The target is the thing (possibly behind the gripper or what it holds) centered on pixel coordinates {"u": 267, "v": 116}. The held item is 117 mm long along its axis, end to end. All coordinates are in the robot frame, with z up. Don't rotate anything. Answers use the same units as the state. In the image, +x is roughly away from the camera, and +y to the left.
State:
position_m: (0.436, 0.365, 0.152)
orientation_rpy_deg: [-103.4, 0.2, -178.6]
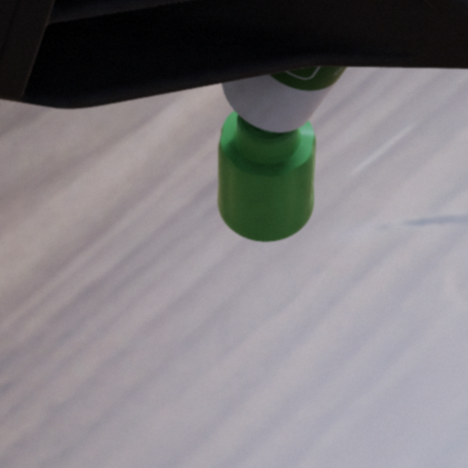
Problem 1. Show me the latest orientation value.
[-103.4, 0.2, -178.6]
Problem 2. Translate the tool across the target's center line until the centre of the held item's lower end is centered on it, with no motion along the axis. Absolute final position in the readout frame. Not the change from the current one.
(0.436, 0.365, 0.152)
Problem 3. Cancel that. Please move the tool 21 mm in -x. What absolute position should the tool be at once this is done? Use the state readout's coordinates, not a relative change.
(0.415, 0.365, 0.152)
